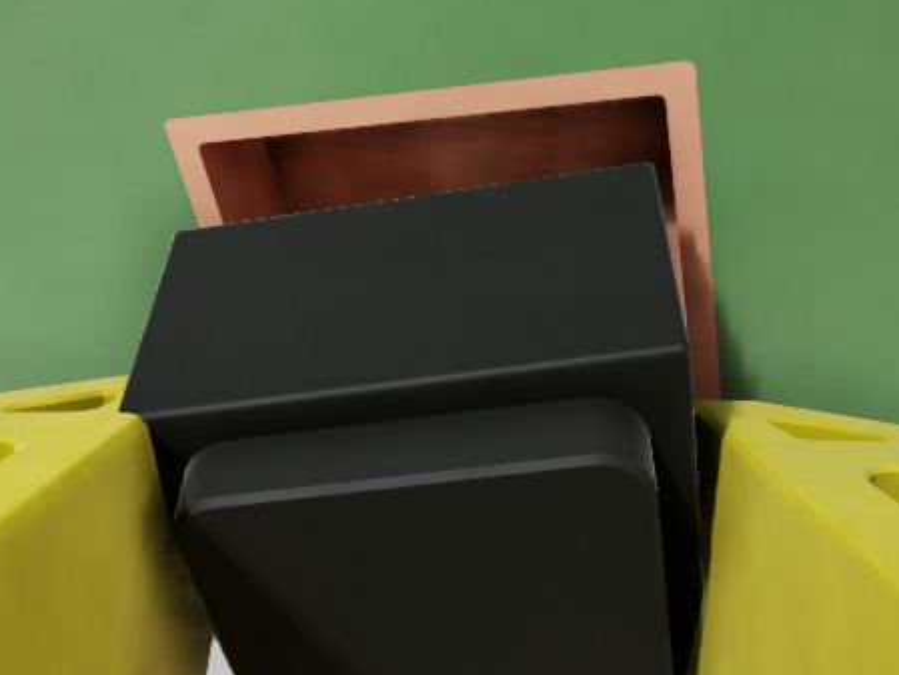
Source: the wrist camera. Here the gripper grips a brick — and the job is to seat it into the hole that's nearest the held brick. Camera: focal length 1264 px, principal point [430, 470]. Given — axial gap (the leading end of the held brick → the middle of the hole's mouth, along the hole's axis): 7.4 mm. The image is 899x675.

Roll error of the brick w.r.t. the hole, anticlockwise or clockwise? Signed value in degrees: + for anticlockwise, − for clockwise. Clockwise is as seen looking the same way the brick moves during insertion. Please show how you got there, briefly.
Across its leading end, its midline runs from [239, 410] to [667, 356]
Matched to the hole, that would run from [241, 415] to [667, 351]
So it's rolled about 2° clockwise
So: -2

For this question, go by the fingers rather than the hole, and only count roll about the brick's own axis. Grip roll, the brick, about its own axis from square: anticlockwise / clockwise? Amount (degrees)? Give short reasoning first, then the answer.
Across its leading end, its midline runs from [239, 410] to [667, 356]
Square in the fingers, that would run from [232, 381] to [666, 386]
So it's rolled about 10° anticlockwise
So: Anticlockwise, 10 degrees

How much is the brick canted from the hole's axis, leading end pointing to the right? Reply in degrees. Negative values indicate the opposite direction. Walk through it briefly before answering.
Leading end at [448, 384]
20 mm back along its center line: [442, 592]
If it were straight, that would be at [379, 574]
The difference has a component of 65.1 px to the right
At about 16.42 px/mm, that's 65.1 / 16.42 = 4.0 mm
Its rear end leans asin(4.0 / 20) = 12° that way, so its leading end points to the left
So: -12

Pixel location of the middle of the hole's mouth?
[462, 327]

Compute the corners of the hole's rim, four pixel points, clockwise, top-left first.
[196, 143], [665, 93], [702, 492], [315, 498]

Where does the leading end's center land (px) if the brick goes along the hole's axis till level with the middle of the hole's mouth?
[468, 328]
